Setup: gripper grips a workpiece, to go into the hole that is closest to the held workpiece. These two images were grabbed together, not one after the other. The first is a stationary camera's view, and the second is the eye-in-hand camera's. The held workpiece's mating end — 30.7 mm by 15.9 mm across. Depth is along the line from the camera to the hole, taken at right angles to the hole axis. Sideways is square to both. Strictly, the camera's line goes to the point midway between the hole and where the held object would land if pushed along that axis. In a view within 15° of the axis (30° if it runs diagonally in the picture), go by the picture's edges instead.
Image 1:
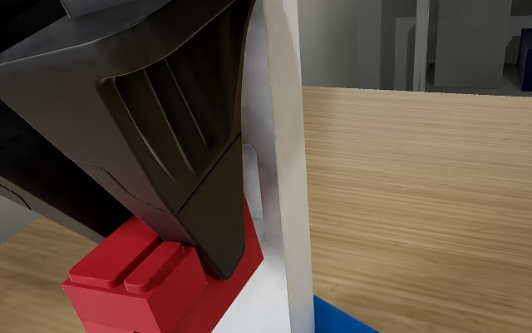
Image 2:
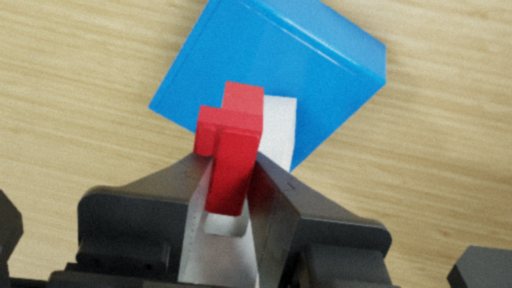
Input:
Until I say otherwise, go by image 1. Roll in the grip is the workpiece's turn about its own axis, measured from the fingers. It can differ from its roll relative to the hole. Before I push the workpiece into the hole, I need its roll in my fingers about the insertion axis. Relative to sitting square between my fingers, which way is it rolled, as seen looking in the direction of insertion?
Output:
Clockwise
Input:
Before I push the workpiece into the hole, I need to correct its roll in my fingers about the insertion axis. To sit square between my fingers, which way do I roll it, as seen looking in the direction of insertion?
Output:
Counterclockwise
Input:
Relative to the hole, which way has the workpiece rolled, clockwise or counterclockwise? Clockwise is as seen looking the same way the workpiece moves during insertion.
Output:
counterclockwise
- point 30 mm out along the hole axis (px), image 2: [228, 158]
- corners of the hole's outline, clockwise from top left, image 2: [221, 178], [259, 182], [244, 238], [201, 232]
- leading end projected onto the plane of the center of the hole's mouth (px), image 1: [238, 193]
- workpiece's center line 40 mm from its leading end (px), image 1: [136, 312]
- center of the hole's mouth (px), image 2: [232, 206]
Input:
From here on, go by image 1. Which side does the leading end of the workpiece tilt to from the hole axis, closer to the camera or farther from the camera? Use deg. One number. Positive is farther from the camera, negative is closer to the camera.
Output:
-8
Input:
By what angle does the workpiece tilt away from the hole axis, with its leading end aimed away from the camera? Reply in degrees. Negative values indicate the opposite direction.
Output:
-8
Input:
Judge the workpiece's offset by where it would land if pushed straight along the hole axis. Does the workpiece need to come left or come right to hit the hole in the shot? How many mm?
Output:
Left, 1.9 mm
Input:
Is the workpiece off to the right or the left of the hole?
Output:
It's off to the right.
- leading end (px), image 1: [227, 212]
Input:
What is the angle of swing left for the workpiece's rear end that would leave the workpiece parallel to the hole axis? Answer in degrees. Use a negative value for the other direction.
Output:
-9
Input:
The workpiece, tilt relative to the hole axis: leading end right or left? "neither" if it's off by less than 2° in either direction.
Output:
right
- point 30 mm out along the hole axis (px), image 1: [192, 255]
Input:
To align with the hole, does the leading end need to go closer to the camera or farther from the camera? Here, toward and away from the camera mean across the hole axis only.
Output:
farther
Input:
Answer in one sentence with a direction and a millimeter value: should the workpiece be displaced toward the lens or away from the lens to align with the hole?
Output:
It should be displaced 1.8 mm away from the lens.
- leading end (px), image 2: [225, 190]
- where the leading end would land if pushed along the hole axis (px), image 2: [226, 206]
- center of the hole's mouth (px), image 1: [230, 194]
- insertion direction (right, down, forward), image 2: [0.02, 0.76, 0.65]
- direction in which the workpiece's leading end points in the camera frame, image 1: [0.44, -0.48, 0.76]
